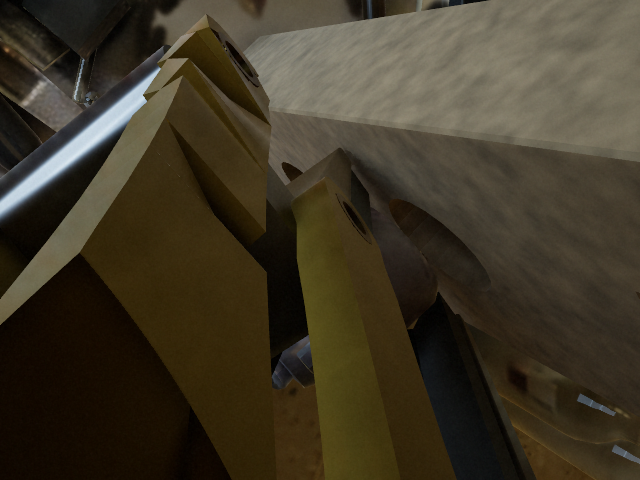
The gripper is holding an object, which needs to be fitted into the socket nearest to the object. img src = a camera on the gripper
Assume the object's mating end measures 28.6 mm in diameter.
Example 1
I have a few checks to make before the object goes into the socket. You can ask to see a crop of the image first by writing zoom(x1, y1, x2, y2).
zoom(280, 80, 550, 350)
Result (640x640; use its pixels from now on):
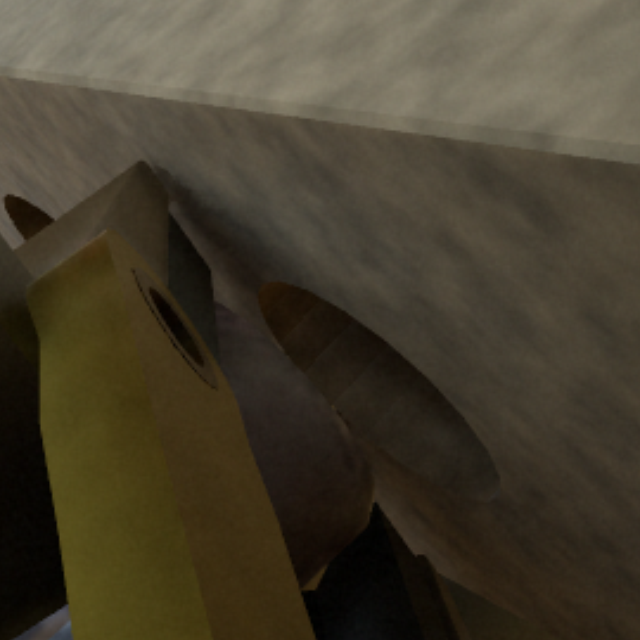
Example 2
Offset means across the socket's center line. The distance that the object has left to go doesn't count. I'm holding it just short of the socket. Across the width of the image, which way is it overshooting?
To the left.
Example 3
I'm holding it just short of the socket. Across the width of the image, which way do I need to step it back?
To the right.
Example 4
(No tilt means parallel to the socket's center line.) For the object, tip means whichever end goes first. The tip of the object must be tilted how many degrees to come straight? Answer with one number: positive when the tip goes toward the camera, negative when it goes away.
+3°
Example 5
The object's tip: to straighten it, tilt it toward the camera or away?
Toward, by 3°.
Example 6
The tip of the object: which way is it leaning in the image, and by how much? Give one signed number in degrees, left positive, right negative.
-4°
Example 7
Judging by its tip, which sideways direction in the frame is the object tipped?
Right
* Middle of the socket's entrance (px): [374, 393]
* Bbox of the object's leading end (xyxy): [174, 287, 381, 510]
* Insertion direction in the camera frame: [0.69, -0.71, 0.15]
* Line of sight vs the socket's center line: 75°
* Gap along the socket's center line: 7.2 mm
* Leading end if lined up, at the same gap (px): [323, 447]
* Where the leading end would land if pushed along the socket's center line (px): [324, 346]
